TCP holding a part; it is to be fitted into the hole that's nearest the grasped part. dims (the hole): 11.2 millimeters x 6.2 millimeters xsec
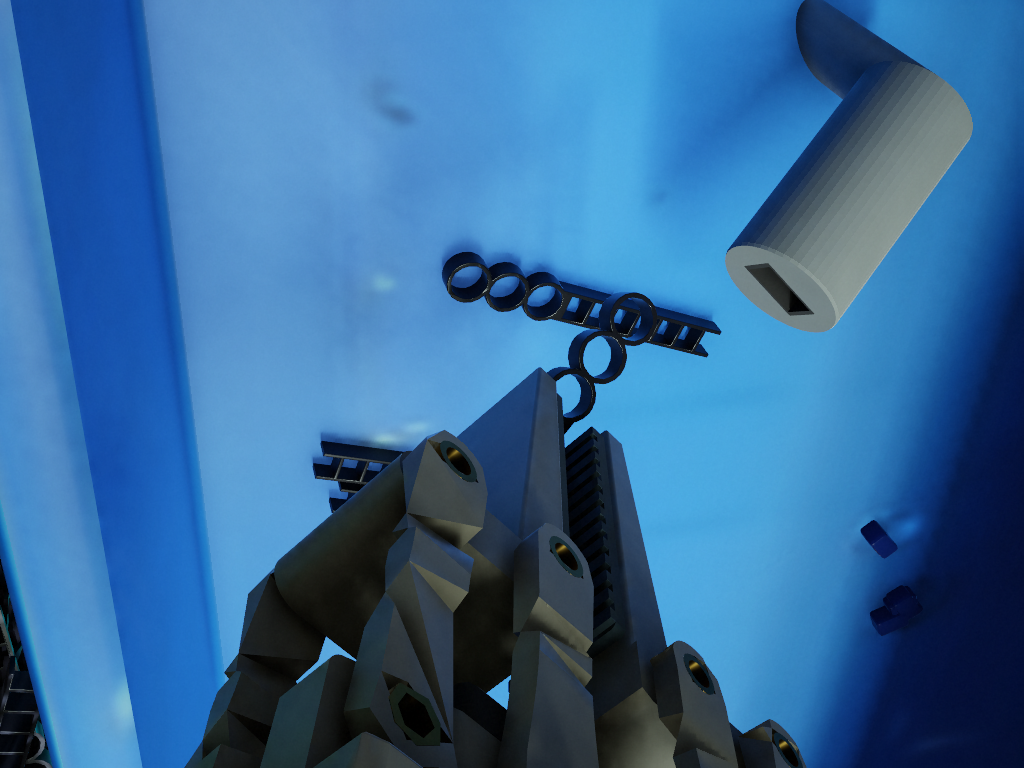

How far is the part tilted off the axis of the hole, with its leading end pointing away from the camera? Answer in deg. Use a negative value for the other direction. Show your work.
If it were straight, the part would be seen about 69° from end-on
It's seen about 73° from end-on
Its back end leans 73 - 69 = 4° away from the camera, so its leading end points towards the camera
Answer: -4
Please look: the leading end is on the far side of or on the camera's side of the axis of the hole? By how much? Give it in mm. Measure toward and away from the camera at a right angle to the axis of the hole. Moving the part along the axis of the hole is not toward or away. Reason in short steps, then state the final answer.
Leading end at [644, 298], hole at [779, 290]
Gap along the axis ≈ 11.4 mm
Pushed straight in, it lands at [679, 253]
Its miss has a component of 29.6 px away from the camera
Scale that way ≈ 2.36 px/mm
Offset = 29.6 / 2.36 = 12.5 mm
Answer: 12.5 mm to the far side
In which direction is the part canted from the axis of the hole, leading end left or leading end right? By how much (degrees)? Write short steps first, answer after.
Leading end at [644, 298]
20 mm back along its center line: [576, 381]
If it were straight, that would be at [579, 381]
The difference has a component of 2.5 px left
At about 5.55 px/mm, that's 2.5 / 5.55 = 0.5 mm
Its back end leans asin(0.5 / 20) = 1° that way, so its leading end points right
Answer: 1 degree right
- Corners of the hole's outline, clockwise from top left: [748, 269], [769, 266], [809, 310], [788, 312]
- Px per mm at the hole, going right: 5.8
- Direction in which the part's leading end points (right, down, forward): [0.63, -0.76, 0.17]
